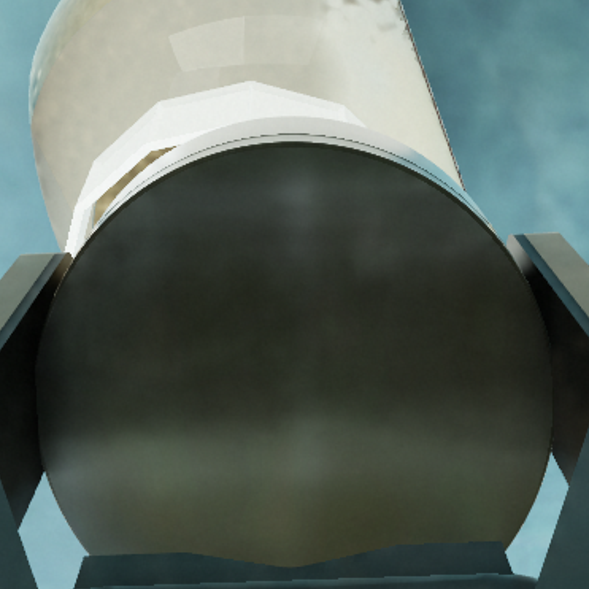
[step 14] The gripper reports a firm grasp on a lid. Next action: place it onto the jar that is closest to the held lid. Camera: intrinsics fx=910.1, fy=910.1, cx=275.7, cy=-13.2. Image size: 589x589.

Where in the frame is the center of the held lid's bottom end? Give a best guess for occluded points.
[293, 343]
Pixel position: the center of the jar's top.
[246, 293]
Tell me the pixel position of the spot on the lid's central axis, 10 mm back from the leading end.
[293, 376]
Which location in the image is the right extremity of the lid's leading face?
[523, 352]
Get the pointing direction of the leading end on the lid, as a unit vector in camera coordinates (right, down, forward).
[0.02, -0.04, 1.00]
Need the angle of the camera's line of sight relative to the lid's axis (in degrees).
23.9°
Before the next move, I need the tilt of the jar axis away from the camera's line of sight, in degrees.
37.3°
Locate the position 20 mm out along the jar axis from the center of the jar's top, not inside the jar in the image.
[239, 390]
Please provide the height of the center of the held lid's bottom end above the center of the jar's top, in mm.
10.7 mm
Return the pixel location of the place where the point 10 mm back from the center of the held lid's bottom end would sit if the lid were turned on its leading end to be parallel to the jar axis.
[293, 395]
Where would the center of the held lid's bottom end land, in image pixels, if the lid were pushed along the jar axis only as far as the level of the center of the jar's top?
[293, 294]
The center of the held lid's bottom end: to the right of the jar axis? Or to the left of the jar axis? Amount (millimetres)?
right, 7.1 mm
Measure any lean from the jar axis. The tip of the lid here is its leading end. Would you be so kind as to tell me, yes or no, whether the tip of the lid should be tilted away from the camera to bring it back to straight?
No
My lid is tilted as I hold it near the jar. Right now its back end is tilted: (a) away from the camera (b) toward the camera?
b
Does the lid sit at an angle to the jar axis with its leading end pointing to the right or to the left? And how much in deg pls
right, 0.4°
